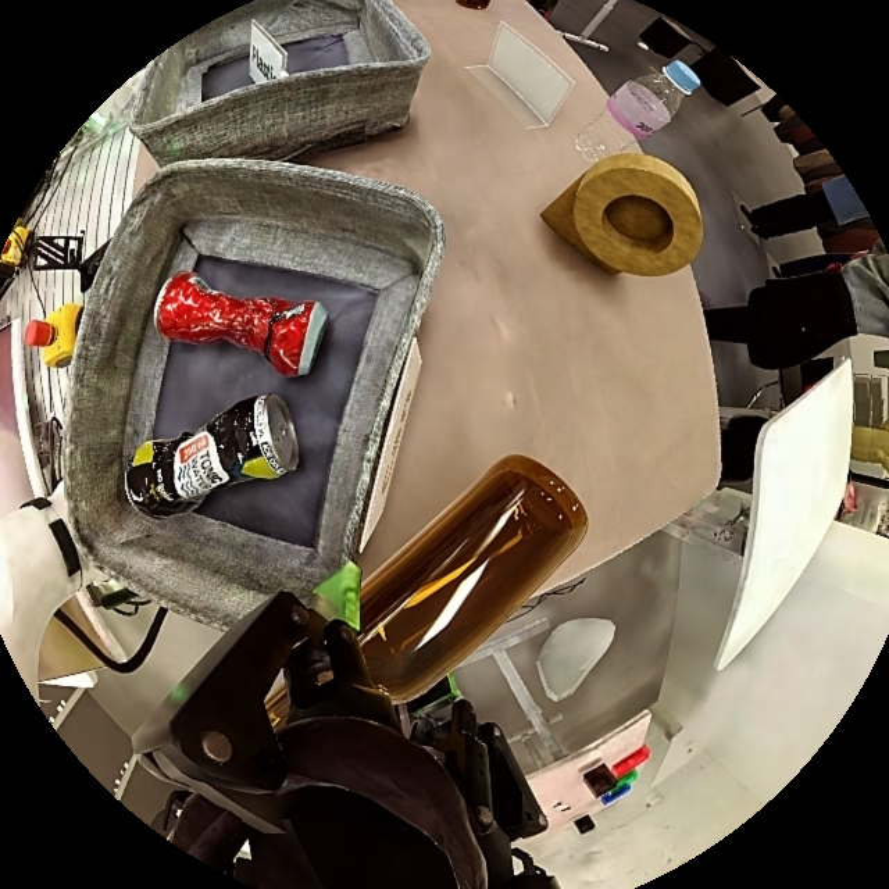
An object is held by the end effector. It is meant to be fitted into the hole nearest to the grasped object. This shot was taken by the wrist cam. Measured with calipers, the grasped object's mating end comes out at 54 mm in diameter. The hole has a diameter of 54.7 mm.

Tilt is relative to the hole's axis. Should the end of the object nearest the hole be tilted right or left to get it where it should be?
left

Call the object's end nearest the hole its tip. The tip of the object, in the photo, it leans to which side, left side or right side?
right

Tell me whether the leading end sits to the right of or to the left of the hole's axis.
left

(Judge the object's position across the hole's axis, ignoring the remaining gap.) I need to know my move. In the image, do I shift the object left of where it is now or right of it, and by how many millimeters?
Right of it, 12.5 mm

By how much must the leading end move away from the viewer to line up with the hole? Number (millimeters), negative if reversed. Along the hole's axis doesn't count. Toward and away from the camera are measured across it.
-7.4

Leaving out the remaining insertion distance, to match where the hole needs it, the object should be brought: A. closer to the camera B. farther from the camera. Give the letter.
A

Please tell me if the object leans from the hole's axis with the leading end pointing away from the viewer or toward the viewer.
away

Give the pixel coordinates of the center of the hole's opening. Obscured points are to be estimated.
(637, 226)

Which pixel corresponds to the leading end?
(548, 492)

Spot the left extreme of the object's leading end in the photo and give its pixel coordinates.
(509, 460)

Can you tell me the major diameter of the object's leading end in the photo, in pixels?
106 px

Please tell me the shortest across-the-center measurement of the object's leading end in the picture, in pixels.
38 px

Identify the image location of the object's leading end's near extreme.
(557, 471)

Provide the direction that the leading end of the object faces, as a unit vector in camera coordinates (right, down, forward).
[0.73, -0.64, 0.22]

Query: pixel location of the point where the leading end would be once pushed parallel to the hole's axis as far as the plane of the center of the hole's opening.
(620, 230)
